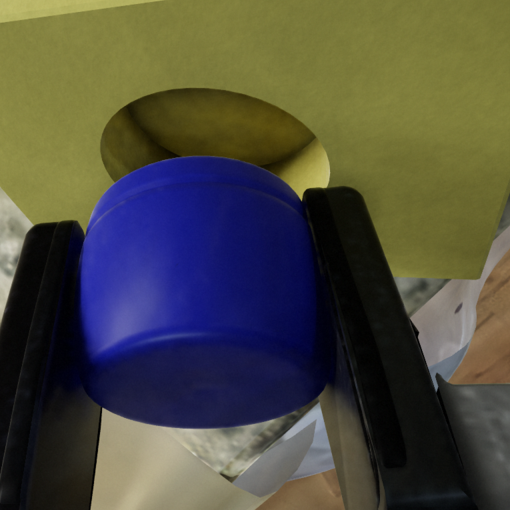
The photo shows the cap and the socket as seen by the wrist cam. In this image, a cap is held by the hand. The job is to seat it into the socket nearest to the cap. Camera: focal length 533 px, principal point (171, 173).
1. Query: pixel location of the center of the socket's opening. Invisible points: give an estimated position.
(211, 170)

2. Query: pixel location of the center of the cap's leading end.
(197, 224)

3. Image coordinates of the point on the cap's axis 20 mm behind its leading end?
(203, 362)

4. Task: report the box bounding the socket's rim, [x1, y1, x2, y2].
[100, 87, 330, 230]

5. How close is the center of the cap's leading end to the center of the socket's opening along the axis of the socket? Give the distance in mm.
10 mm

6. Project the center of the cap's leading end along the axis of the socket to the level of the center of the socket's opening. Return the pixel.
(207, 169)

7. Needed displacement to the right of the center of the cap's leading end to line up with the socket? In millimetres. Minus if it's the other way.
1

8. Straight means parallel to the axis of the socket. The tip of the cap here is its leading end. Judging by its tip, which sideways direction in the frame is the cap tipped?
Left

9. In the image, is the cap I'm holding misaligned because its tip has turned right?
No

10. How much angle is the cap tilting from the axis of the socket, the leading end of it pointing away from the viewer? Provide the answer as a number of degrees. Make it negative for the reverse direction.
7

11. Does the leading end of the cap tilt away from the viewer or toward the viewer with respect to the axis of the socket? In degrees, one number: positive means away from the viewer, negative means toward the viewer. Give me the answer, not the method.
7

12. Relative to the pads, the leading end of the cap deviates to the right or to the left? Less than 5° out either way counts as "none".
none
